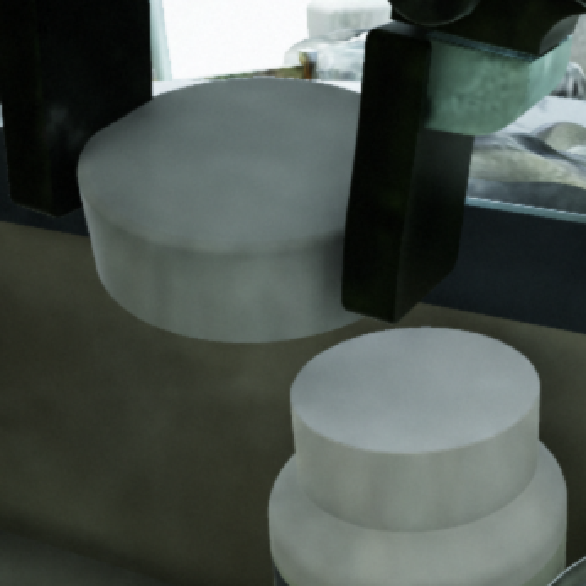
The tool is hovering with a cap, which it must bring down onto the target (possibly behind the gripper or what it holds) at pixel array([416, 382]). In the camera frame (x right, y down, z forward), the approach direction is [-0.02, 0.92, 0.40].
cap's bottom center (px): (267, 240)
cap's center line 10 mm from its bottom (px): (263, 183)
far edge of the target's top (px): (406, 326)
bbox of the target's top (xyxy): [289, 326, 540, 452]
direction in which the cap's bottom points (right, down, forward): [-0.10, 0.80, 0.60]
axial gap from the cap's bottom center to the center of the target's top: 27.5 mm
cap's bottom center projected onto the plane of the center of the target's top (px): (283, 399)
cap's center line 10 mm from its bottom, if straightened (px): (261, 176)

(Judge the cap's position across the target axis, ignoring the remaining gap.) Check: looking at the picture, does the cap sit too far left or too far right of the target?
Too far left

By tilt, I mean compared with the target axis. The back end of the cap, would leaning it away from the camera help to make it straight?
Yes

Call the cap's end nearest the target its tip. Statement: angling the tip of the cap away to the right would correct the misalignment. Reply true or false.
true

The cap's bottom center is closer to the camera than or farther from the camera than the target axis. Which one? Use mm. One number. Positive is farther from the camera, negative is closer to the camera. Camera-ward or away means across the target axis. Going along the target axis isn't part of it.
-1.7

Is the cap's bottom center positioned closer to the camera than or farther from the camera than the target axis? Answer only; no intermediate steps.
closer
